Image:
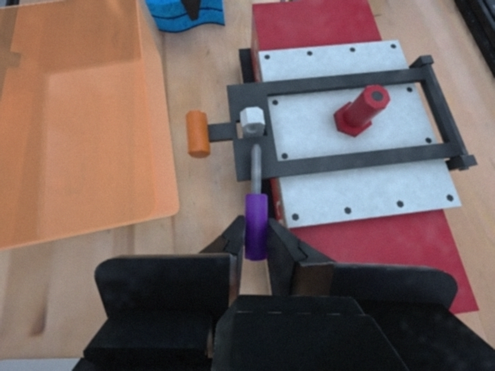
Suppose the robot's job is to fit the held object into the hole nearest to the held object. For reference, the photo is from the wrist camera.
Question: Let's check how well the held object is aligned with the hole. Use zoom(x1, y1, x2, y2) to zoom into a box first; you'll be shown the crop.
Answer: zoom(190, 90, 290, 190)
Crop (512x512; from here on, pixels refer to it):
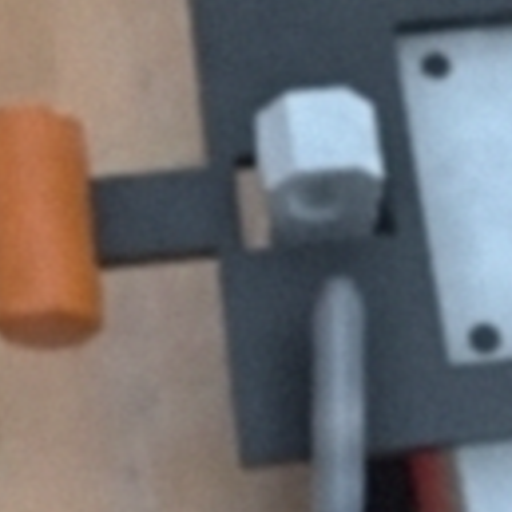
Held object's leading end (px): (339, 279)
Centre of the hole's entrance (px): (323, 201)
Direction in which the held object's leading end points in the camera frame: [0.01, -0.99, 0.13]
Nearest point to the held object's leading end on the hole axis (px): (336, 290)
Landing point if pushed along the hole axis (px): (326, 188)
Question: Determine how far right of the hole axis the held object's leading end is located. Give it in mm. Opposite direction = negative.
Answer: 0.6
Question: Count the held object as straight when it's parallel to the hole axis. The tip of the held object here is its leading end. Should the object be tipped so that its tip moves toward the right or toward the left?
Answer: Its tip should move toward the left.
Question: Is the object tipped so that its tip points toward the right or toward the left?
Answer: Its tip points toward the right.
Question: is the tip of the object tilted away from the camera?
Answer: no
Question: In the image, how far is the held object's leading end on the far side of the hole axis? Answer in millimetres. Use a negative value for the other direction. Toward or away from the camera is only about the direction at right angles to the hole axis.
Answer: -3.4
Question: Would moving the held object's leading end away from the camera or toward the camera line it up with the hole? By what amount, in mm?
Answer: Away, 3.4 mm
